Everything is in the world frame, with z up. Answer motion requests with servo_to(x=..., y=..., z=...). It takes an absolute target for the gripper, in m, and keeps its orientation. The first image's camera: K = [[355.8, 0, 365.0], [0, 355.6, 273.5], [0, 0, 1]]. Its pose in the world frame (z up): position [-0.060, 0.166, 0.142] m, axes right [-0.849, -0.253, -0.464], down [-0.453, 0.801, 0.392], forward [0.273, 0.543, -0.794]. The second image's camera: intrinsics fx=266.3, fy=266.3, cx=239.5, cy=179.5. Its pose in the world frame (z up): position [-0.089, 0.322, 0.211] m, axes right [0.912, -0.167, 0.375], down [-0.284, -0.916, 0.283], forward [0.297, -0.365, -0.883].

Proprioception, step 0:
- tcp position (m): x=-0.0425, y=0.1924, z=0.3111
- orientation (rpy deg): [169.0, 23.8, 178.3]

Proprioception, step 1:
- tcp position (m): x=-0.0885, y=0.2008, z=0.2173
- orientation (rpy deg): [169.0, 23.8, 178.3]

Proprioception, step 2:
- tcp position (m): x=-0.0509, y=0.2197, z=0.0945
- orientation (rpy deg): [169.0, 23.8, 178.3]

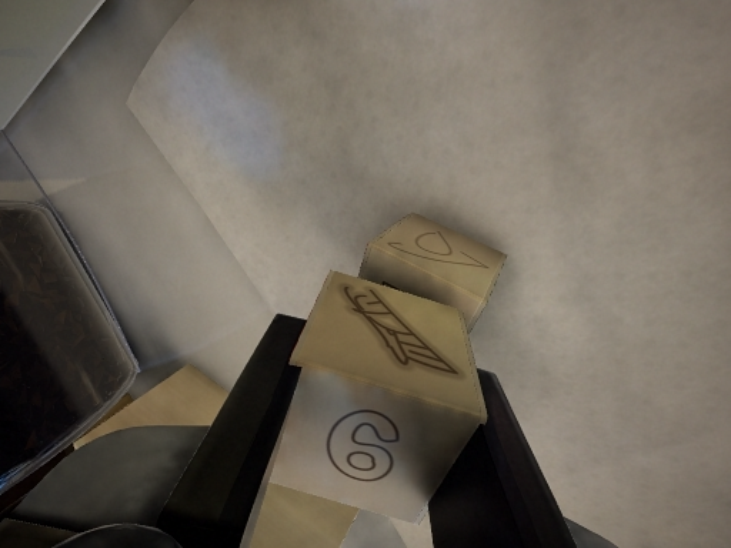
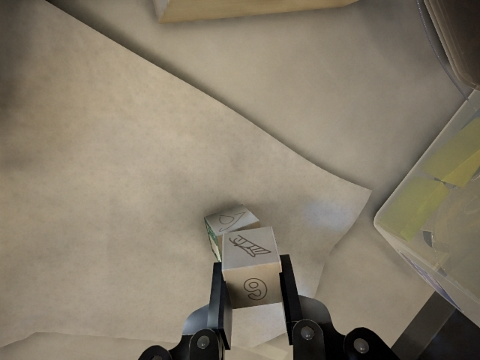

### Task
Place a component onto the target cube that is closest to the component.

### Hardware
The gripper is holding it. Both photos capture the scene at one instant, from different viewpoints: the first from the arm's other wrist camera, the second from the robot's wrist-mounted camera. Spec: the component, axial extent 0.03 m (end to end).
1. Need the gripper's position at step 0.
x=-0.0425, y=0.1924, z=0.3111

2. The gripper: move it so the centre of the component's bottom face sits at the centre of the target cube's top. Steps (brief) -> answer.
Now at x=-0.0509, y=0.2197, z=0.0945
Move by x=-0.0027, y=-0.0032, z=-0.0078
x: -0.0509 - 0.0027 = -0.0536
y: 0.2197 - 0.0032 = 0.2165
z: 0.0945 - 0.0078 = 0.0867
=> servo_to(x=-0.0536, y=0.2165, z=0.0867)
